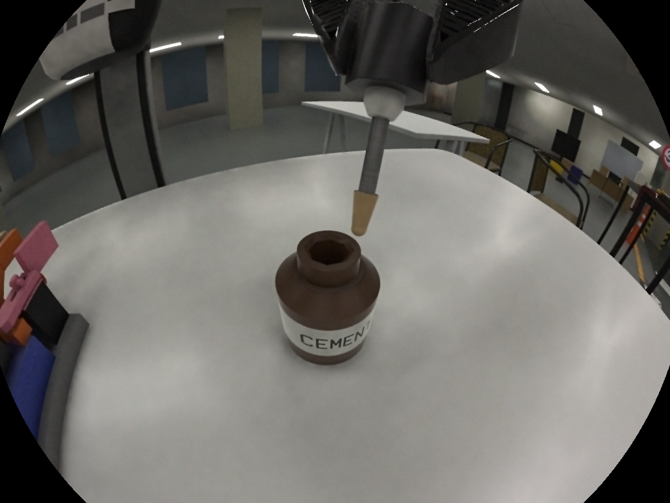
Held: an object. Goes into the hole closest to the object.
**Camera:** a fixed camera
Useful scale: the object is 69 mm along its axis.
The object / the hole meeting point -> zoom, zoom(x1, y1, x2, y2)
zoom(250, 150, 480, 380)
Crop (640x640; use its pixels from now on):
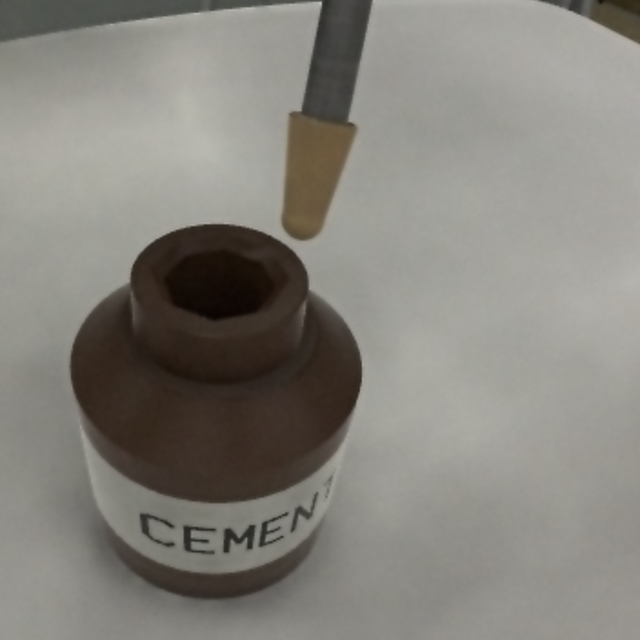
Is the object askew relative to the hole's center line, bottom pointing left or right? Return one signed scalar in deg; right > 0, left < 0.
-6.1
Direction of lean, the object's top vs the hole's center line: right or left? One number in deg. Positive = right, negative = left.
6.1
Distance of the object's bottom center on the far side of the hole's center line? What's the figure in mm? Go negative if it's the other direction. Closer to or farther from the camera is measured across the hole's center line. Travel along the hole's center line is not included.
-4.5
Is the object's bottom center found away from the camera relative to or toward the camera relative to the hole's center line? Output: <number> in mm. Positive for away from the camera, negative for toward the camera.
-4.5
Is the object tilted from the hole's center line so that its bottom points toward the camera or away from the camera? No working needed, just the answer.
toward
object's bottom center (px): (298, 239)
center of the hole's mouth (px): (219, 273)
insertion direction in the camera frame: [-0.05, 0.77, 0.63]
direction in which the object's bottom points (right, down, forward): [-0.17, 0.91, 0.37]
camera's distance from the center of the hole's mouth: 8.3 cm
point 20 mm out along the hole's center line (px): (225, 125)
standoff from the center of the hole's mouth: 9.3 mm
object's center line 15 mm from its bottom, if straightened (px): (313, 113)
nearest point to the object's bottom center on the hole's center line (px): (222, 210)
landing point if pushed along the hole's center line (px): (290, 303)
